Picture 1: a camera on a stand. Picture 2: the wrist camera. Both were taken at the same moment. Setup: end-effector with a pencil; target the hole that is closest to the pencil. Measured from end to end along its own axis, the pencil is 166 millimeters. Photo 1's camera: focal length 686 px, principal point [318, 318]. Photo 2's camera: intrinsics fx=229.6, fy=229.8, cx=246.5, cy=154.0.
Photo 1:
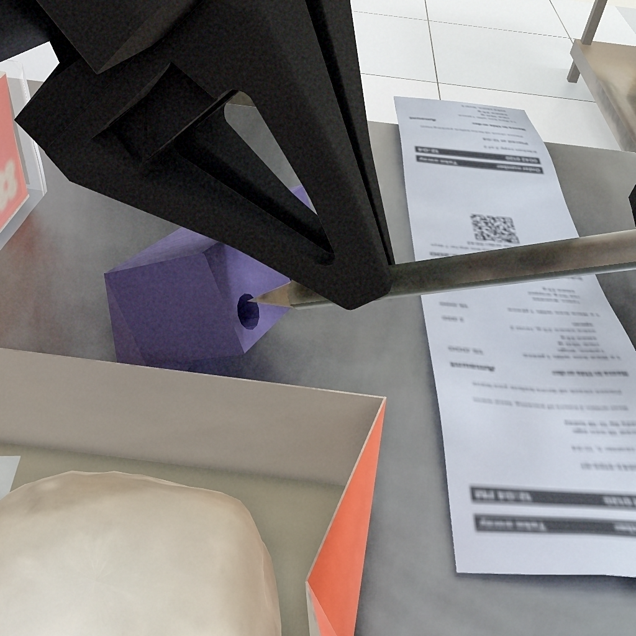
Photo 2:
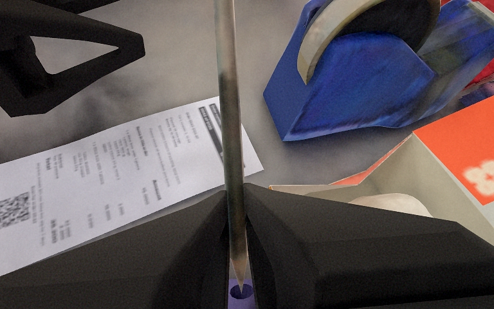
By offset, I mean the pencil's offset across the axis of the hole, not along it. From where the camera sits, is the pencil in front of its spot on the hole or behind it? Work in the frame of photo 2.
in front
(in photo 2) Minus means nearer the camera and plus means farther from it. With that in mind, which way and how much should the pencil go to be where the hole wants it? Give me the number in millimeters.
+3.4 mm
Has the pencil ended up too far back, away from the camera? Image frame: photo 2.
No
